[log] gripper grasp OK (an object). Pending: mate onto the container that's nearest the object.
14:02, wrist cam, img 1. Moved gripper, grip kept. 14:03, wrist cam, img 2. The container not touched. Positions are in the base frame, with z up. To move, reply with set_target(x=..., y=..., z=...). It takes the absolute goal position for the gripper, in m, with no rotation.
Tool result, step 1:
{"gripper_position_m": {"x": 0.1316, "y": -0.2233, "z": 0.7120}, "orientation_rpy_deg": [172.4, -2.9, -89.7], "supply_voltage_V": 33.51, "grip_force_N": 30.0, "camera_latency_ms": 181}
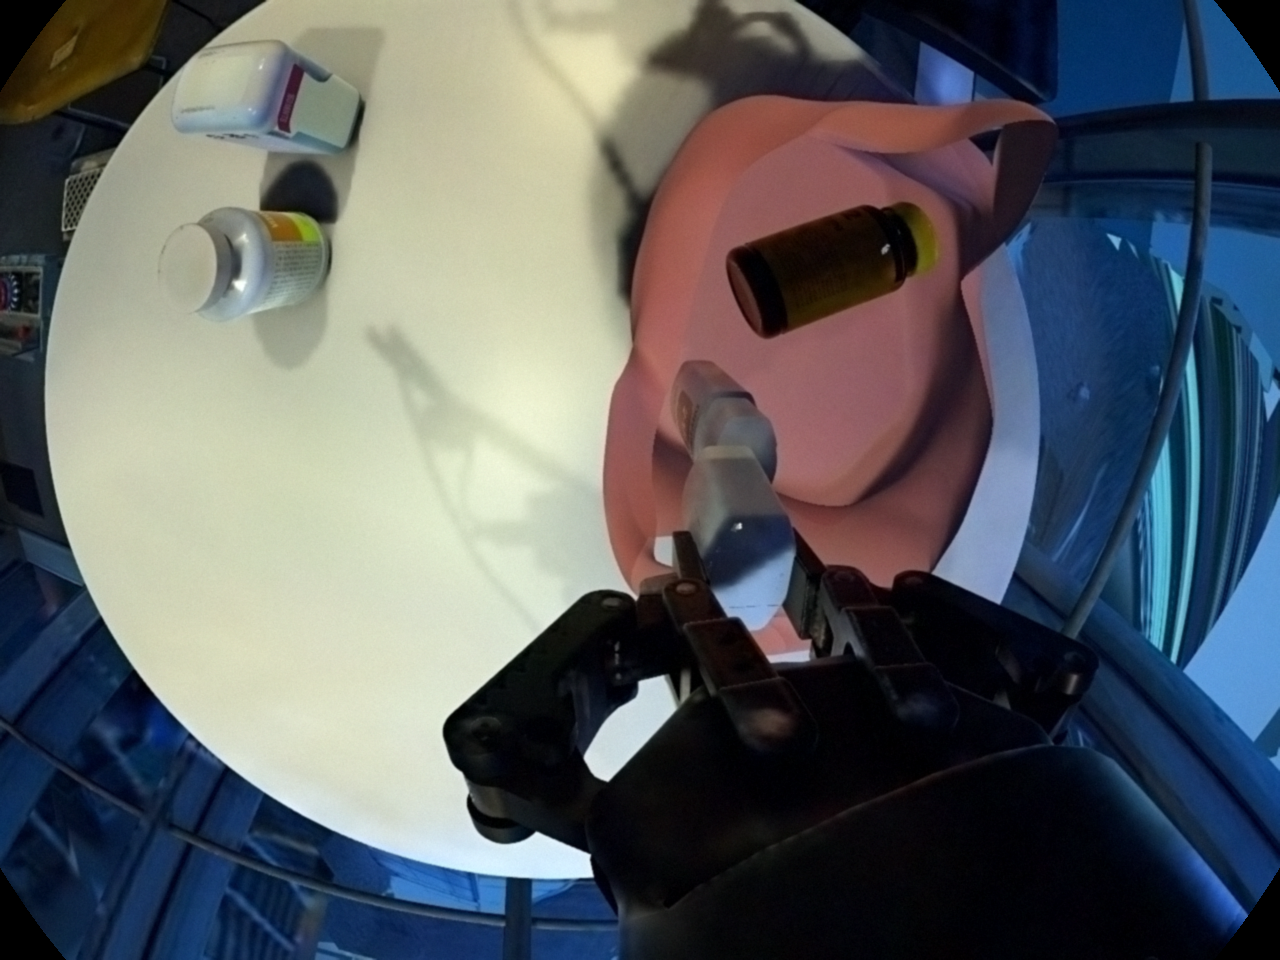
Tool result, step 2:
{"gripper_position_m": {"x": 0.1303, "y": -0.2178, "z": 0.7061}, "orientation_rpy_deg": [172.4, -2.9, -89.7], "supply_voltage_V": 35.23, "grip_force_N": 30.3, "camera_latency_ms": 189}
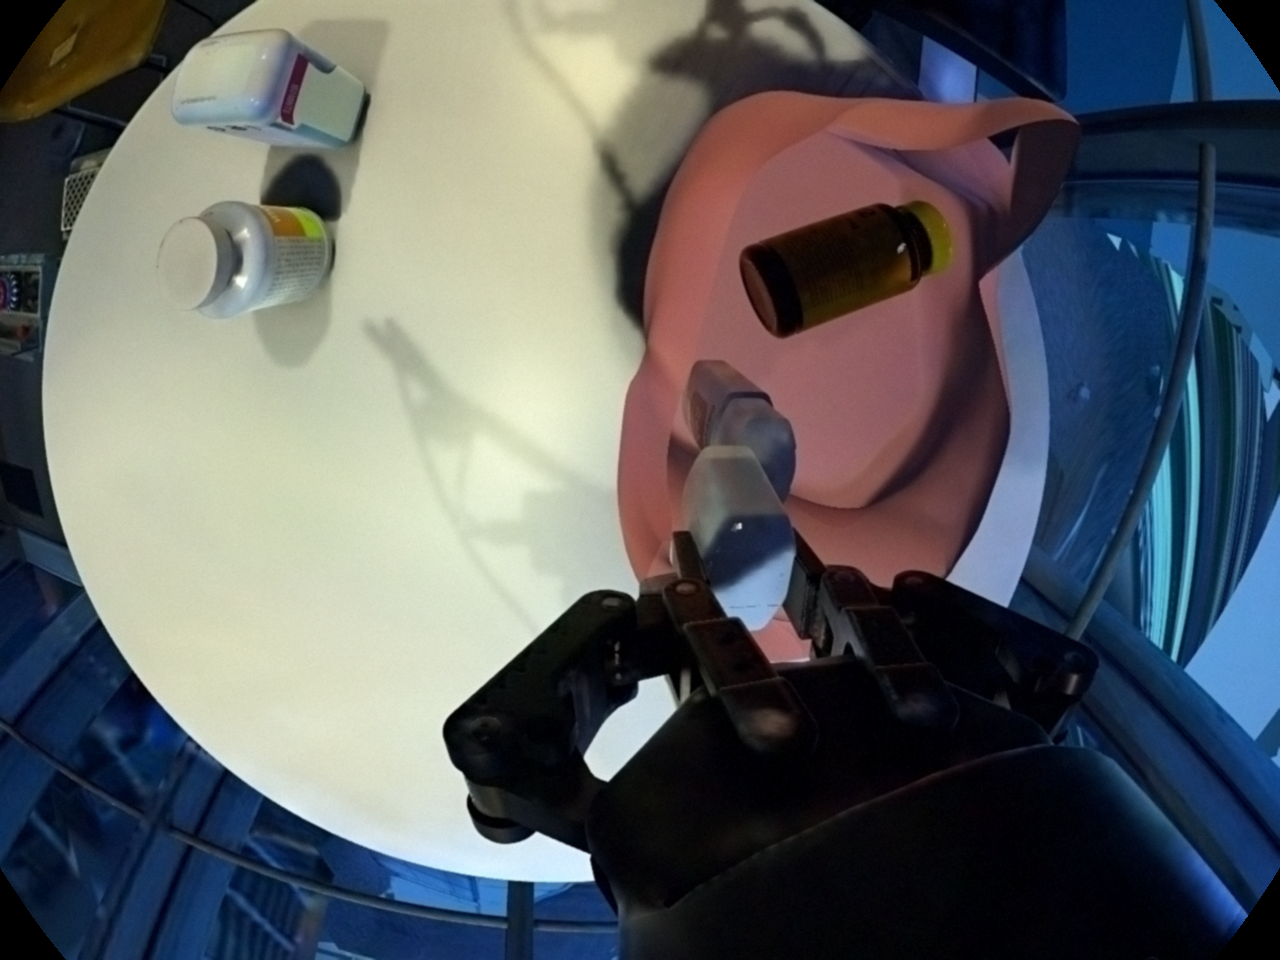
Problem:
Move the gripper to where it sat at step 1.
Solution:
set_target(x=0.1316, y=-0.2233, z=0.7120)
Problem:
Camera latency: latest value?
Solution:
189 ms
